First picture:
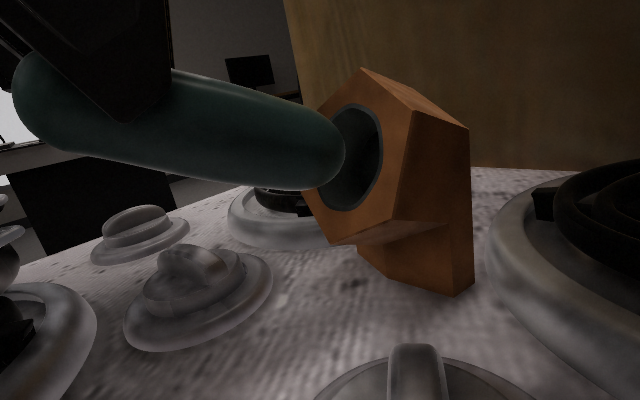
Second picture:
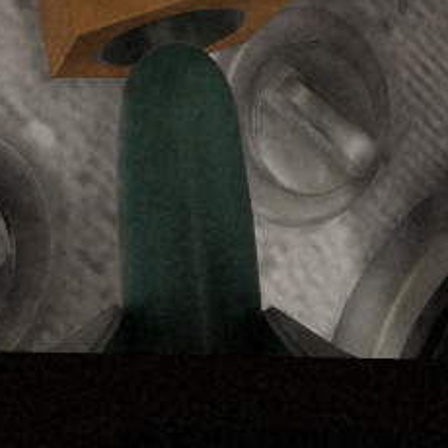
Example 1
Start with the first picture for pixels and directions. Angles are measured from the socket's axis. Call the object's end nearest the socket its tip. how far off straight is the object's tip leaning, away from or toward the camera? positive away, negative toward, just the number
-11°

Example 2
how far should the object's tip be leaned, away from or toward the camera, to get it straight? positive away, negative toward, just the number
+11°

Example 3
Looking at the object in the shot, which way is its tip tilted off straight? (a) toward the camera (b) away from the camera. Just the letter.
a
